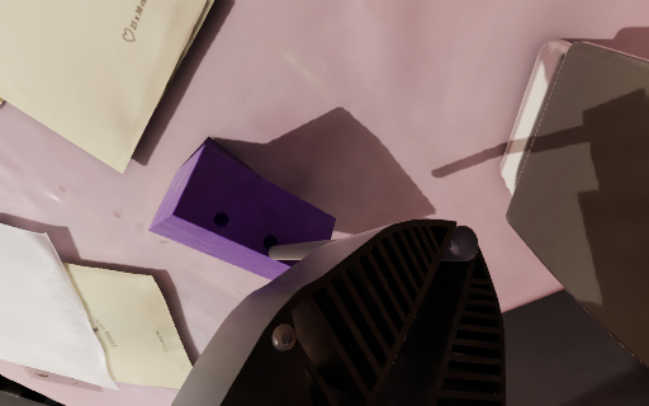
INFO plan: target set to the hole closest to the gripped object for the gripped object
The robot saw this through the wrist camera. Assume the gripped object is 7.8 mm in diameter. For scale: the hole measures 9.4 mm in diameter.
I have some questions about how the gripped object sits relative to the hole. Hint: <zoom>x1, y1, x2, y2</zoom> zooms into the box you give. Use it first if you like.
<zoom>190, 190, 320, 320</zoom>
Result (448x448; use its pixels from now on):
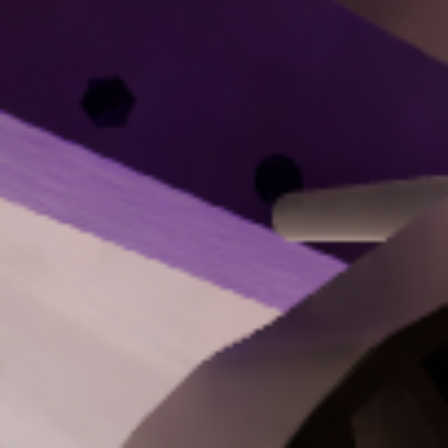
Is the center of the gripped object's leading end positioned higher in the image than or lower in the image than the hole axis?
Lower
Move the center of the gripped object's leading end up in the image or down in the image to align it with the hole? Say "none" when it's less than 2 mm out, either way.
Up
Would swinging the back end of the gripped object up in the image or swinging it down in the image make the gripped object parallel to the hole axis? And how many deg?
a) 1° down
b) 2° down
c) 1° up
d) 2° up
d
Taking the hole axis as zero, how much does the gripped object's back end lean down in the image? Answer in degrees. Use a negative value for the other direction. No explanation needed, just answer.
2
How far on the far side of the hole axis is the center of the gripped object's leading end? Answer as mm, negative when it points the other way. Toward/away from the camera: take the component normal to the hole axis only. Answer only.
-6
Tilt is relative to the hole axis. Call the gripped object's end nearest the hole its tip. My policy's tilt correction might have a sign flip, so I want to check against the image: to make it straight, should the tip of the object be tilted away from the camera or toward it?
The tip should be tilted toward the camera.
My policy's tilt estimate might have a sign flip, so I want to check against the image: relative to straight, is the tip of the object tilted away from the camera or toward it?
The tip is tilted away from the camera.
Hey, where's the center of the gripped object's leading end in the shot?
[293, 216]
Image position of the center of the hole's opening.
[279, 181]
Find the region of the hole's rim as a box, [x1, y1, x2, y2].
[254, 154, 303, 208]
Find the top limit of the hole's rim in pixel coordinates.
[273, 154]
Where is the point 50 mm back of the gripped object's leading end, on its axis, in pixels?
[411, 210]
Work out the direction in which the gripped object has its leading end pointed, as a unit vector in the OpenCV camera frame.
[-0.42, 0.14, 0.90]
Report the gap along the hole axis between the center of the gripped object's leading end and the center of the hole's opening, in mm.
13 mm
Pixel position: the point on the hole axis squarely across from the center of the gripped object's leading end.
[316, 172]
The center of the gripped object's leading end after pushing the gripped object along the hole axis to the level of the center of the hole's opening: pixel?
[256, 223]
